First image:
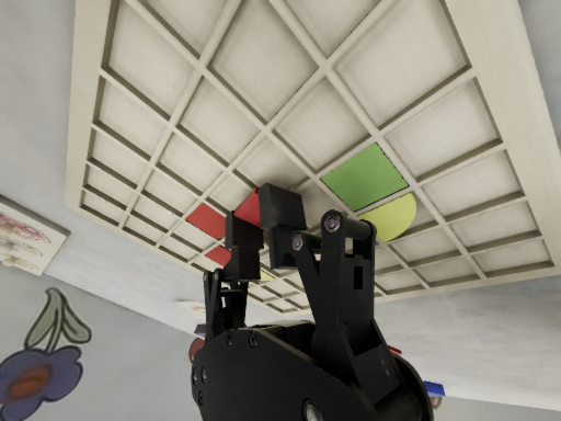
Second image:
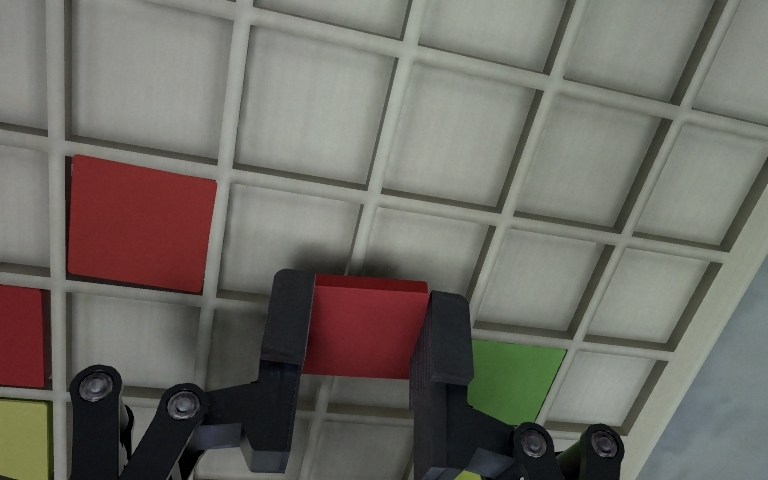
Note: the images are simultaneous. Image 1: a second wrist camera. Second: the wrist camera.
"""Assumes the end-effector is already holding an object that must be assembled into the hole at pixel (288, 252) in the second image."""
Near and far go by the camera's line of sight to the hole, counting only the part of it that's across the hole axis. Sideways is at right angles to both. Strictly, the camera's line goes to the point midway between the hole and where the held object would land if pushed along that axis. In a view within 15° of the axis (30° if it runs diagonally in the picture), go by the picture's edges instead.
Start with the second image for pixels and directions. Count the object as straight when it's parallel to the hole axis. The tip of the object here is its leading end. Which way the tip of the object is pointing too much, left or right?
It points too much to the right.

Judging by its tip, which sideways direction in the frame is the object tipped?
Right

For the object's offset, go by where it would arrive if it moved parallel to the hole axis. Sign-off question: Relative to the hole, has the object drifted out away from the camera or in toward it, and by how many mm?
Out away from the camera, 15 mm

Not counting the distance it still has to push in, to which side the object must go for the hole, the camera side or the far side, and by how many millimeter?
To the camera side, 15 mm.

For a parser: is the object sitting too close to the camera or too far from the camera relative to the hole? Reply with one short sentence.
It is too far from the camera.

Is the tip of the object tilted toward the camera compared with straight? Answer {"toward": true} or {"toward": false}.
{"toward": true}

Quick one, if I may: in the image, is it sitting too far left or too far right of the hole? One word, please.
right

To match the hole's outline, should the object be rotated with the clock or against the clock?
with

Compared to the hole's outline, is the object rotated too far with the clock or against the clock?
against

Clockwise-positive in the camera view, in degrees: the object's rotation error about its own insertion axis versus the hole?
-8°
